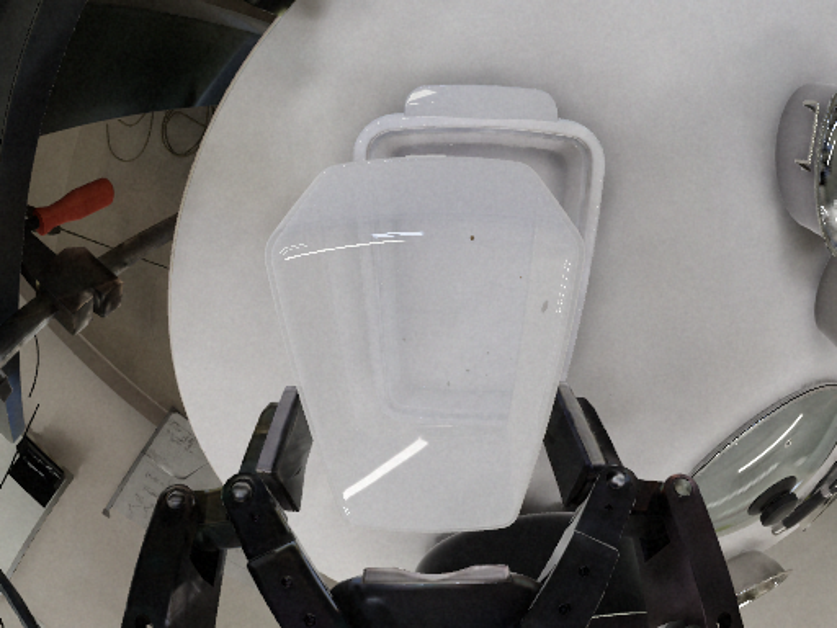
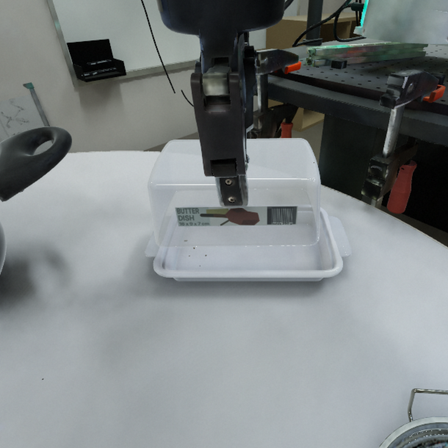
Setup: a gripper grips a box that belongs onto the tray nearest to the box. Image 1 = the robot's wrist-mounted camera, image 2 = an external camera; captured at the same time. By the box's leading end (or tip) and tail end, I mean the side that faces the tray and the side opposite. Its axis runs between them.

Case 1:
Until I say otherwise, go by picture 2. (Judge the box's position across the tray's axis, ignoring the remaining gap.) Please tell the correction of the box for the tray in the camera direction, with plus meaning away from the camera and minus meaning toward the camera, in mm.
-20.5 mm

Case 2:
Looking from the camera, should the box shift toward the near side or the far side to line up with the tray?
Near side

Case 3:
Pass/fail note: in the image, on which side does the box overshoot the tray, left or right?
Left

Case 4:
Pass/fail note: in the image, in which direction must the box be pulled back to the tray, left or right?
Right

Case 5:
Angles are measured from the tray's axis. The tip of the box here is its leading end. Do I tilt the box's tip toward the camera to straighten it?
Yes.
